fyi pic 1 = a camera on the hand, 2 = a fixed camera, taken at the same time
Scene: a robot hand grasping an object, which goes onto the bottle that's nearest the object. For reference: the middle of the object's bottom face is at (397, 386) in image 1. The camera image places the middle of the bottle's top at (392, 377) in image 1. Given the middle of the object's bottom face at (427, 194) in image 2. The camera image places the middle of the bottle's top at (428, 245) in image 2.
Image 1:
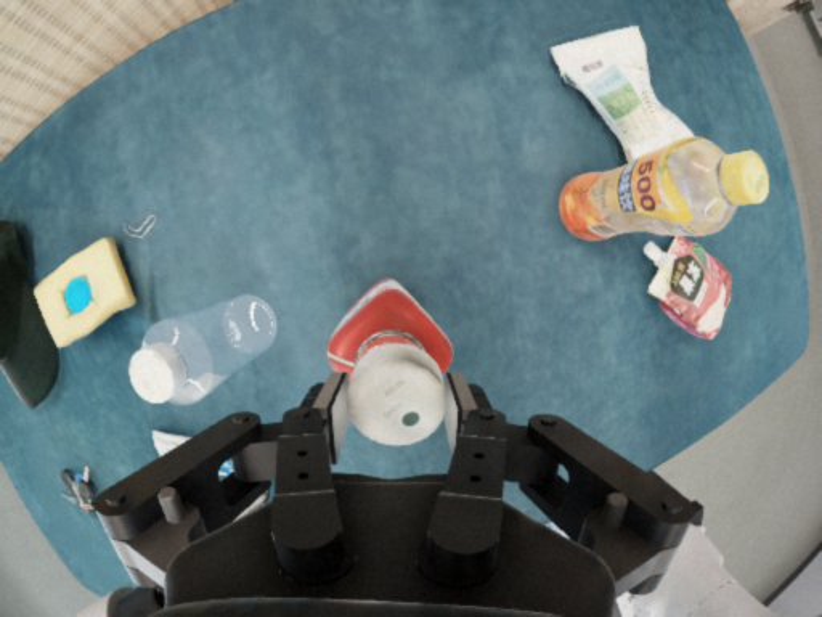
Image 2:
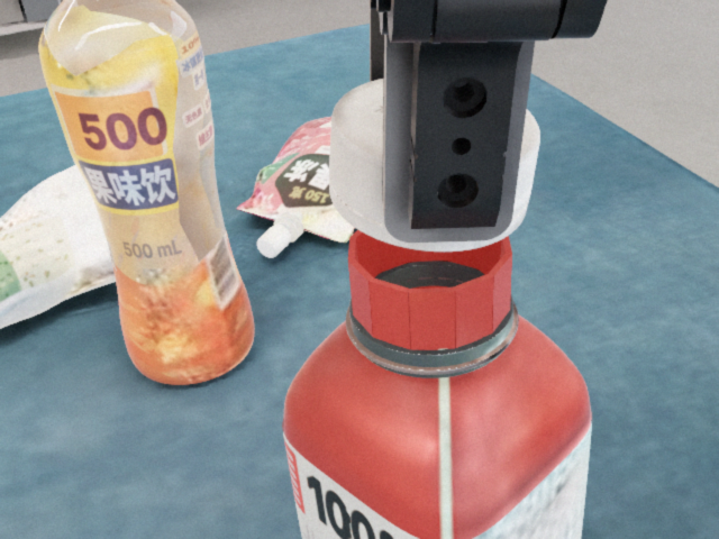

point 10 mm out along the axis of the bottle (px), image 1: (393, 384)
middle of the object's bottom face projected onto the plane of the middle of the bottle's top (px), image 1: (396, 378)
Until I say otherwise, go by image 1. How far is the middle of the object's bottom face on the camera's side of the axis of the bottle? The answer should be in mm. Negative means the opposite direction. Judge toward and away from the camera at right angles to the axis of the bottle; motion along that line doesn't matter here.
-0.4
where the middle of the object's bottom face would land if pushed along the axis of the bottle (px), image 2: (428, 241)
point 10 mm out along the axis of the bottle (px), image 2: (427, 204)
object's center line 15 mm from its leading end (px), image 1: (396, 402)
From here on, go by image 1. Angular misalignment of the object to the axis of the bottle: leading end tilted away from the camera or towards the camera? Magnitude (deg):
towards, 7°
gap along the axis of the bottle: 11.3 mm
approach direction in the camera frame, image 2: [0.07, 0.83, 0.56]
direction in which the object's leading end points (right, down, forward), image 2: [-0.06, 0.79, 0.61]
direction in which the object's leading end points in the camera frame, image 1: [-0.01, -0.26, 0.97]
